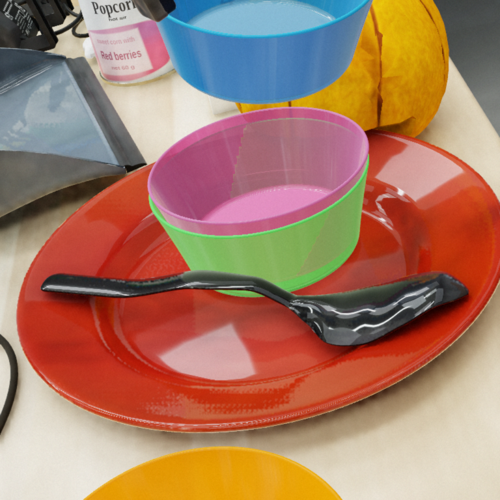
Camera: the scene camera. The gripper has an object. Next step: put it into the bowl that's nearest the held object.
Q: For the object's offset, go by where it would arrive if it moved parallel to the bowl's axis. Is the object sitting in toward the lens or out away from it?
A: out
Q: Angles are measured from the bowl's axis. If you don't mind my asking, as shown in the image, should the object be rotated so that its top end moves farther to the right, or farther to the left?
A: Its top end should move 9° farther to the left.
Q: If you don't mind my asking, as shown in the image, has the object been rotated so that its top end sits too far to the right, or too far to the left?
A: Its top end sits 9° too far to the right.
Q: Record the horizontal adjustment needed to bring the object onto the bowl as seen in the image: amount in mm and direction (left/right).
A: 15.1 mm left
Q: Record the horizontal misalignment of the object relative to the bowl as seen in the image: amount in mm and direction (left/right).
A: 15.1 mm right
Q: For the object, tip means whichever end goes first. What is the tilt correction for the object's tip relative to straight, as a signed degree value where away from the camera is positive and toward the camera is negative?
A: -11°
